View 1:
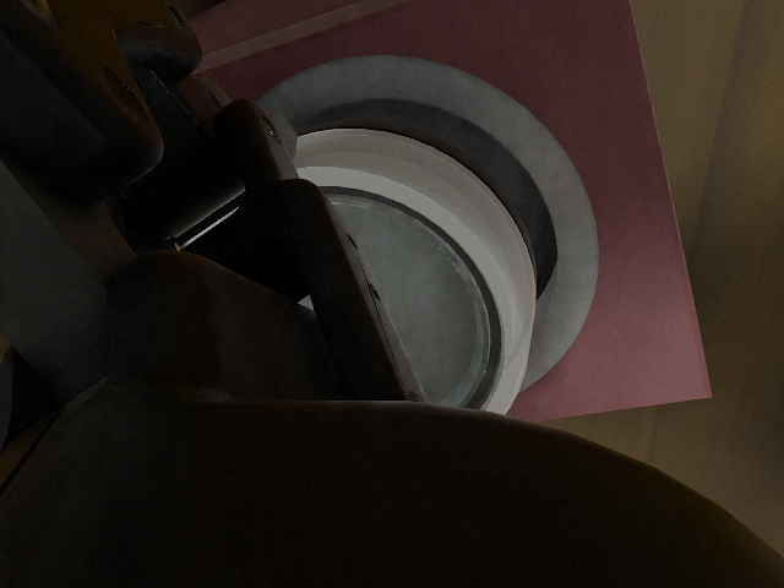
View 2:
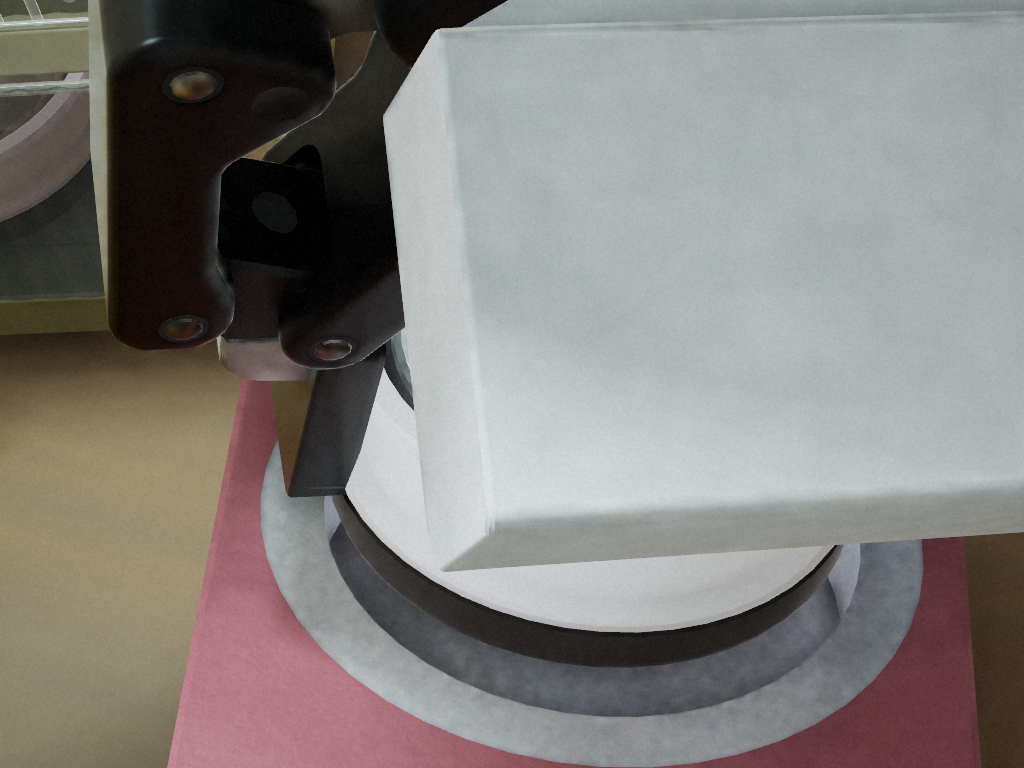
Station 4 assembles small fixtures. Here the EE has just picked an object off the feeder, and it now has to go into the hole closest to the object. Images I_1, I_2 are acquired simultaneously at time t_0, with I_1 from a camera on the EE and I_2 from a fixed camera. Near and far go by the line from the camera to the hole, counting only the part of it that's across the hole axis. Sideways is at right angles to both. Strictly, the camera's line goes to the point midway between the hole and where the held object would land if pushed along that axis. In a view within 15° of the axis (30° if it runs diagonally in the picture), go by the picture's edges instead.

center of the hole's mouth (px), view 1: [392, 257]
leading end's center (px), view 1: [376, 271]
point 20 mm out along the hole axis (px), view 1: [370, 302]
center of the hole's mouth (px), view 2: [593, 518]
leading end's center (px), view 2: [587, 483]
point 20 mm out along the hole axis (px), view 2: [609, 407]
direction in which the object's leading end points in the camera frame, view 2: [-0.10, 0.76, 0.65]
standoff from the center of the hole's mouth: 3.0 mm
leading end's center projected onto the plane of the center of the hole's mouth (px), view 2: [585, 499]
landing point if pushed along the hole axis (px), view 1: [379, 265]
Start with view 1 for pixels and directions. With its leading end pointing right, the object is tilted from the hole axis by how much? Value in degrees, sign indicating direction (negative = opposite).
0
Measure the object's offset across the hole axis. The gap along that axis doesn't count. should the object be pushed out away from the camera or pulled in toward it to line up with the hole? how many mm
pulled in toward the camera, 3.4 mm
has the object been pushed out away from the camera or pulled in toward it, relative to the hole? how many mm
pushed out away from the camera, 3.4 mm
